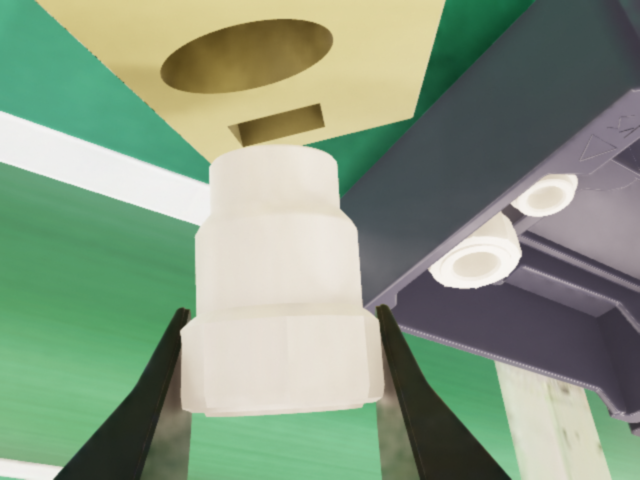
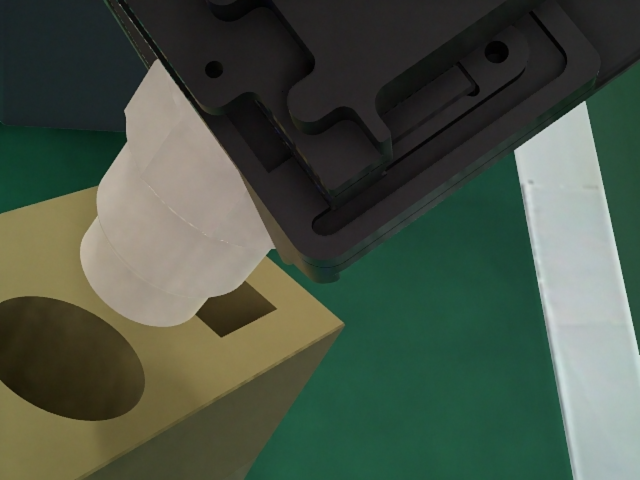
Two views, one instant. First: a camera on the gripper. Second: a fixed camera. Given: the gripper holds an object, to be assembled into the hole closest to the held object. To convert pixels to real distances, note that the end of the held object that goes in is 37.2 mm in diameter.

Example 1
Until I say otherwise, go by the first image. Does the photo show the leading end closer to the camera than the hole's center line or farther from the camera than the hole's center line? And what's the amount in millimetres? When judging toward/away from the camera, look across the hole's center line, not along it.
farther, 12.8 mm
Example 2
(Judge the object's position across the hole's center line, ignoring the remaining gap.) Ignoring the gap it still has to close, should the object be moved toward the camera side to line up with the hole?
Yes
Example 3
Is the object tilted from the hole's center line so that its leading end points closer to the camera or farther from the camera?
farther
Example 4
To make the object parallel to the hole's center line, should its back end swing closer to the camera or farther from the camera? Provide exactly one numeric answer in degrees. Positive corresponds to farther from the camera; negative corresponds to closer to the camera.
6
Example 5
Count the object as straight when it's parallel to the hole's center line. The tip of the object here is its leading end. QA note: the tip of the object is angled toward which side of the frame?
Right
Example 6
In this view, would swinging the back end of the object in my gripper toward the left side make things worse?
Yes
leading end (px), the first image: (273, 165)
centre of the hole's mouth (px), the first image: (248, 60)
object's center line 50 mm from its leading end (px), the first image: (283, 381)
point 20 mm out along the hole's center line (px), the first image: (268, 146)
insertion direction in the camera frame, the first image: [-0.23, -0.97, 0.10]
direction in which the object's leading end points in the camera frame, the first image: [-0.06, -0.98, 0.21]
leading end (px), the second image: (141, 272)
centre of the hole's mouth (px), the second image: (64, 356)
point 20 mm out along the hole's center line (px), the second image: (99, 289)
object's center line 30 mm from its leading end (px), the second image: (205, 187)
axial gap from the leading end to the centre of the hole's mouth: 21.5 mm
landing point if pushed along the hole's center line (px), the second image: (103, 342)
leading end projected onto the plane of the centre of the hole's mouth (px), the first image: (253, 79)
